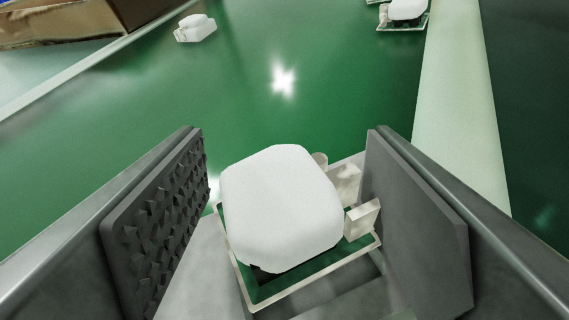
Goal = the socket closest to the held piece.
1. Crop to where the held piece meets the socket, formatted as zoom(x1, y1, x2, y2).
zoom(110, 10, 420, 320)
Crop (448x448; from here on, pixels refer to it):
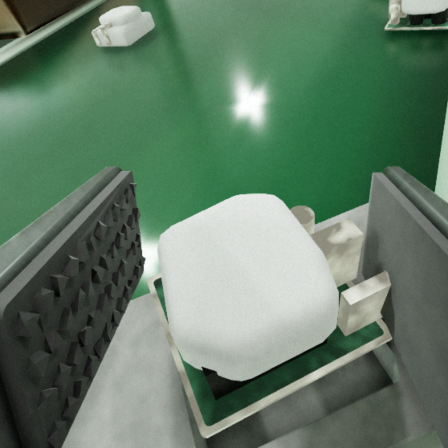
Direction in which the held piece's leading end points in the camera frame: [0.09, 0.68, 0.73]
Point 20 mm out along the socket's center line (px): x=253, y=287
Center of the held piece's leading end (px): x=263, y=307
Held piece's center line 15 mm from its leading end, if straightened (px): x=249, y=264
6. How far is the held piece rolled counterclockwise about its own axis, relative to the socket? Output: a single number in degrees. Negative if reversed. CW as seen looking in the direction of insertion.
5
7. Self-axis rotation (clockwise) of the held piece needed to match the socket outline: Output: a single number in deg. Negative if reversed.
5
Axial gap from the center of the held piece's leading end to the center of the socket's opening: 8.6 mm
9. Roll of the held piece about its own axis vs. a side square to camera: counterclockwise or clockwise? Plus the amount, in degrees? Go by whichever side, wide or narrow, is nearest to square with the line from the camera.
20 degrees counterclockwise
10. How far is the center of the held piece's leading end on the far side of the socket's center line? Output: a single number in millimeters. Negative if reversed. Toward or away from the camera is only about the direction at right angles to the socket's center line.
2.9
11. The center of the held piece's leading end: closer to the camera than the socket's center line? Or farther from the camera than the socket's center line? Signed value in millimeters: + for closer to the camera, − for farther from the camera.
-2.9
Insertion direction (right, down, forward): [0.20, 0.71, 0.68]
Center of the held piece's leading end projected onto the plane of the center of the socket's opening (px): x=270, y=328
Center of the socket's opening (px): x=271, y=339
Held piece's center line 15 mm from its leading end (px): x=258, y=267
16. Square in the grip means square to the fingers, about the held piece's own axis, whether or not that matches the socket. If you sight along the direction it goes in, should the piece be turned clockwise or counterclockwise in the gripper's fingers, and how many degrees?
Clockwise, 25 degrees
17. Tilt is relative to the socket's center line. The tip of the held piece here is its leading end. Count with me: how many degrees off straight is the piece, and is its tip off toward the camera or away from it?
5 degrees, away from the camera.
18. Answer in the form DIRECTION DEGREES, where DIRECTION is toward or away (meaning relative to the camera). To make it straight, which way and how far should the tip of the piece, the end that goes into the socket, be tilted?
toward 5
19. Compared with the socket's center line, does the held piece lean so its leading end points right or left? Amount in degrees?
5 degrees left
